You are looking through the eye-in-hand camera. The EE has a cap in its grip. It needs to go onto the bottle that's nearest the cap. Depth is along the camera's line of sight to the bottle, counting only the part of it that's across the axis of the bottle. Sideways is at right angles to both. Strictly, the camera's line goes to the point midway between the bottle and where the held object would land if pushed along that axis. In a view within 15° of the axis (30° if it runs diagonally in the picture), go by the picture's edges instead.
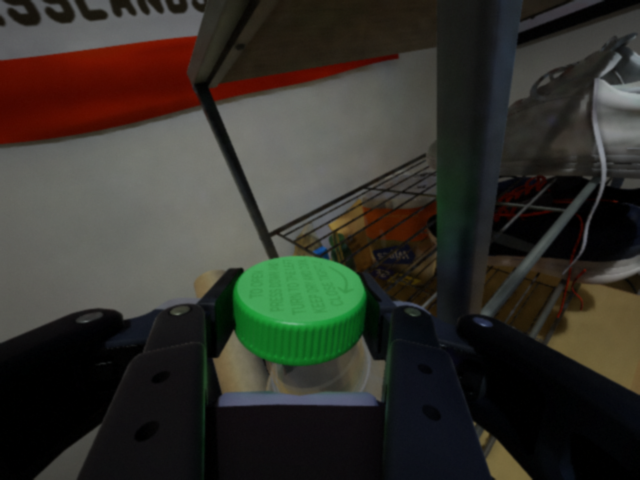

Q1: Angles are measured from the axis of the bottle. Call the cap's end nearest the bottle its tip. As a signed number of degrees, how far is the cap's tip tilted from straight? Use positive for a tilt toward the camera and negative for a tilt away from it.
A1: +3.4°
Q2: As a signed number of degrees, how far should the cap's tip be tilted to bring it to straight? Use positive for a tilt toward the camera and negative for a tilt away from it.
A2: -3.4°
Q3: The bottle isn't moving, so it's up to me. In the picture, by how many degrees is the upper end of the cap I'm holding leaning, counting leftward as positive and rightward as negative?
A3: -20.0°
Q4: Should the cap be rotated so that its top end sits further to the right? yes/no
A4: no
